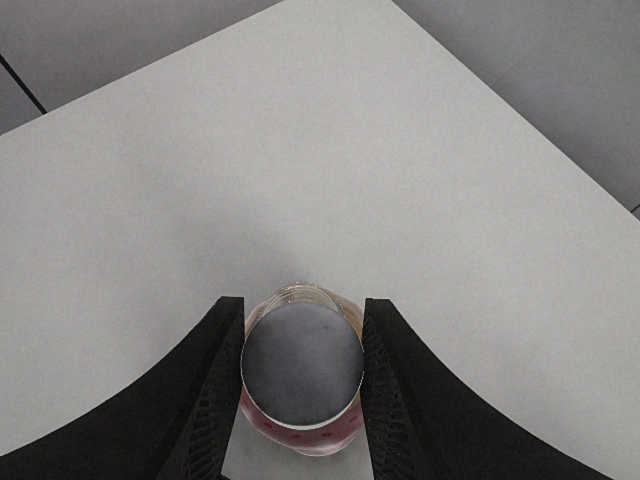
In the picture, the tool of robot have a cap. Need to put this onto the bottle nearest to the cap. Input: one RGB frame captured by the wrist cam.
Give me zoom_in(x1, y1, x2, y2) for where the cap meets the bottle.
zoom_in(190, 200, 470, 480)
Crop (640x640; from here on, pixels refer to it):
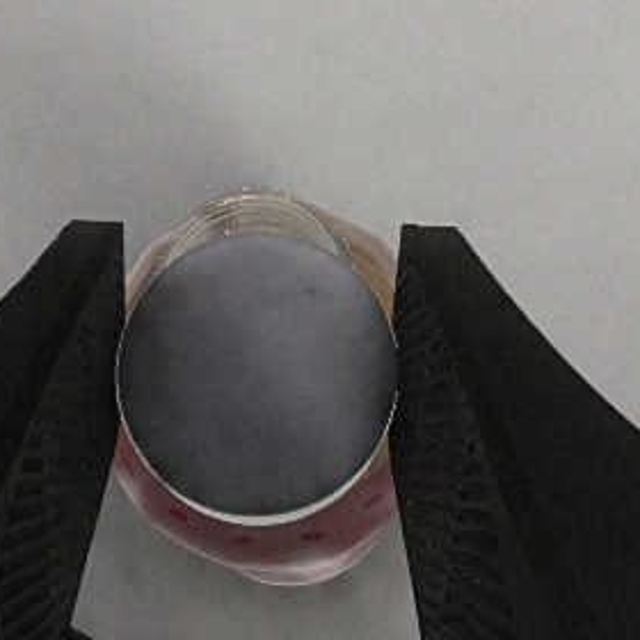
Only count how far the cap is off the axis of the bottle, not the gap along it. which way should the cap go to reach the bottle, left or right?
left
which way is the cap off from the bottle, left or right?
right
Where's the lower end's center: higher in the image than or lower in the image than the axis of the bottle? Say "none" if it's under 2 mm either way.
Lower
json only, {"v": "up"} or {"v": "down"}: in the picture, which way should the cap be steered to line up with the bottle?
{"v": "up"}
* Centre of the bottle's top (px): (252, 274)
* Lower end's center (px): (260, 385)
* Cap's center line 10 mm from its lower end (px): (258, 368)
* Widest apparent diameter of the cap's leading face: 266 px
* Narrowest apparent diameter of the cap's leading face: 259 px
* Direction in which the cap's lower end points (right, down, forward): [-0.01, 0.44, 0.90]
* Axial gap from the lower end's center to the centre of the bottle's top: 9.4 mm
